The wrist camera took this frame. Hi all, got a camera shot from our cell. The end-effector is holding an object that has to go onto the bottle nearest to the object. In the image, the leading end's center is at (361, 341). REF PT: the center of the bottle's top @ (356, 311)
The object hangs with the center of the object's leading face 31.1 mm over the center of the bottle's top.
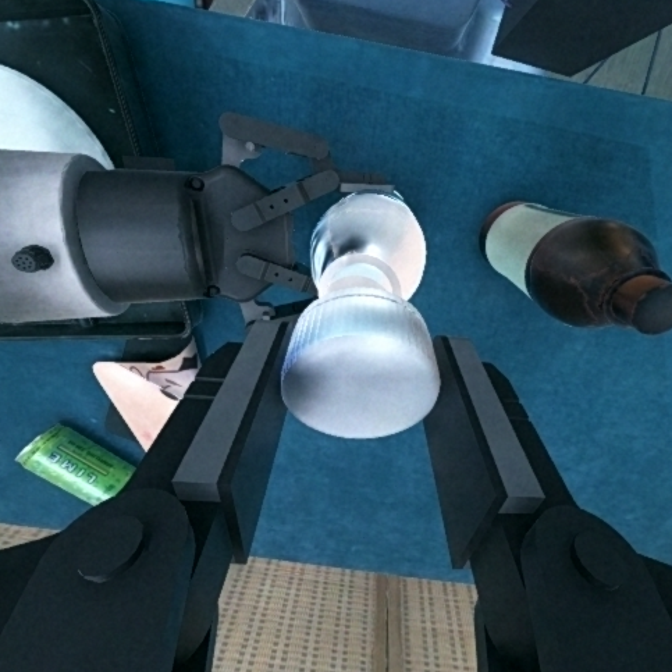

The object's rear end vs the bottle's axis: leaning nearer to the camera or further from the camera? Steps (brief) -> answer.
If it were straight, the object would be seen about 28° from end-on
It's seen about 44° from end-on
Its rear end leans 44 - 28 = 16° further from the camera, so its leading end points nearer to the camera
So: Further
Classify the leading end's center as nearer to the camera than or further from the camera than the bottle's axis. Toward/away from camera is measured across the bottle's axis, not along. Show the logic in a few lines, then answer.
Leading end at (361, 341), bottle at (356, 311)
Gap along the axis ≈ 31.1 mm
Pushed straight on, it lands at (368, 297)
Its miss has a component of 16.3 px nearer to the camera
Scale that way ≈ 2.77 px/mm
Offset = 16.3 / 2.77 = 5.9 mm
So: Nearer
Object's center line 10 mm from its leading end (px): (360, 372)
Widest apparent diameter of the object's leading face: 133 px
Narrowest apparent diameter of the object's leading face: 97 px
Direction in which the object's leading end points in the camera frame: [-0.02, -0.63, 0.78]
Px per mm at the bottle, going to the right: 3.0
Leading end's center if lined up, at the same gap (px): (345, 359)
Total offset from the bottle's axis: 6.6 mm
